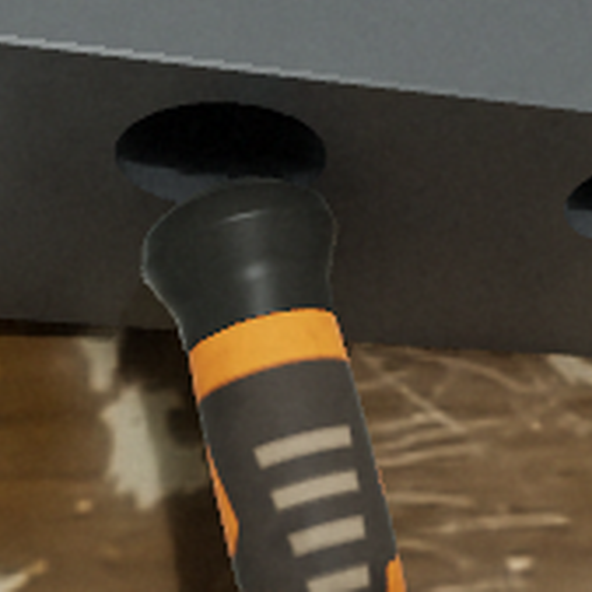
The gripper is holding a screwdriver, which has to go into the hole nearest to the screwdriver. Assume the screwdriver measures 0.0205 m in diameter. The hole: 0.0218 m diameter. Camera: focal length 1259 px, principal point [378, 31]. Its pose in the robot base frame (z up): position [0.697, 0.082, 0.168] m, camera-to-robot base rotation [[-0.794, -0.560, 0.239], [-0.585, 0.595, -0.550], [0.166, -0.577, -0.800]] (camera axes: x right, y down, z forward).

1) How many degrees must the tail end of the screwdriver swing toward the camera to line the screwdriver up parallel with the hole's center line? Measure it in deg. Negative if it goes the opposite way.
5
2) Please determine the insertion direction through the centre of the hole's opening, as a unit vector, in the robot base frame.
[0.63, -0.78, 0.00]
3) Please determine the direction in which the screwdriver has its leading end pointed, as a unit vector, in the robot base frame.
[0.80, -0.59, 0.07]
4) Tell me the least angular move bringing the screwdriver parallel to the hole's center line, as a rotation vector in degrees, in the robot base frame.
[3, 3, -15]
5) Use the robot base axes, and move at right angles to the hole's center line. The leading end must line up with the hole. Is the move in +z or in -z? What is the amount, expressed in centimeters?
+z, 0.50 cm
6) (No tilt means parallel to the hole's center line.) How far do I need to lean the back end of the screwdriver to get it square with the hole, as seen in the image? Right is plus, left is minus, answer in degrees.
-14°
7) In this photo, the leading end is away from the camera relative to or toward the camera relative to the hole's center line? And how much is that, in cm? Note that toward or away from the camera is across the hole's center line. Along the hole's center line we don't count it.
Away, 0.50 cm
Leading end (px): [227, 192]
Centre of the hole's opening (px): [221, 158]
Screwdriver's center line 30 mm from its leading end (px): [296, 476]
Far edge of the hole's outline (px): [220, 207]
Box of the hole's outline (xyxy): [114, 102, 326, 207]
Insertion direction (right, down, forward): [-0.04, -0.81, 0.58]
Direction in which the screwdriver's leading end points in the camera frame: [-0.28, -0.84, 0.46]
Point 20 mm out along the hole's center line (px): [215, 343]
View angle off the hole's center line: 60 degrees
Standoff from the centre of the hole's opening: 0.12 cm
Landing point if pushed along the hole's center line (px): [227, 182]
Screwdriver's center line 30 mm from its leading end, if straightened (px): [218, 481]
